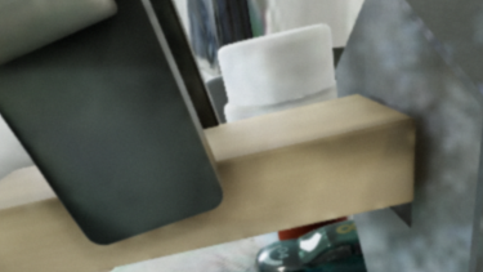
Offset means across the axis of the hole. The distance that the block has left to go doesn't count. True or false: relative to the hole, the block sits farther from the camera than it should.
False
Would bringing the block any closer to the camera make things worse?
Yes
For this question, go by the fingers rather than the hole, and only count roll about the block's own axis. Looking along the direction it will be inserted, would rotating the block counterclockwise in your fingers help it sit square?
No
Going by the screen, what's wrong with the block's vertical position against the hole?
It's high
